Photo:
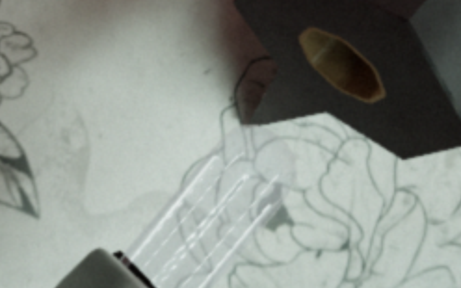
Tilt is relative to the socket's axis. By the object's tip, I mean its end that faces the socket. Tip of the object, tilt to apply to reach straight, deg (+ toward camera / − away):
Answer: -12°

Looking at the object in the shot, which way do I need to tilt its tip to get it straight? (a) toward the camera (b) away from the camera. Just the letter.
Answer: b

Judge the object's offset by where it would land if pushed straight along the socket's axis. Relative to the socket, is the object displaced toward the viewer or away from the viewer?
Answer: Away from the viewer

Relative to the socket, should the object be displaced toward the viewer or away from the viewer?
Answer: Toward the viewer

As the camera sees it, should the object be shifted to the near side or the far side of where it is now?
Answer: the near side
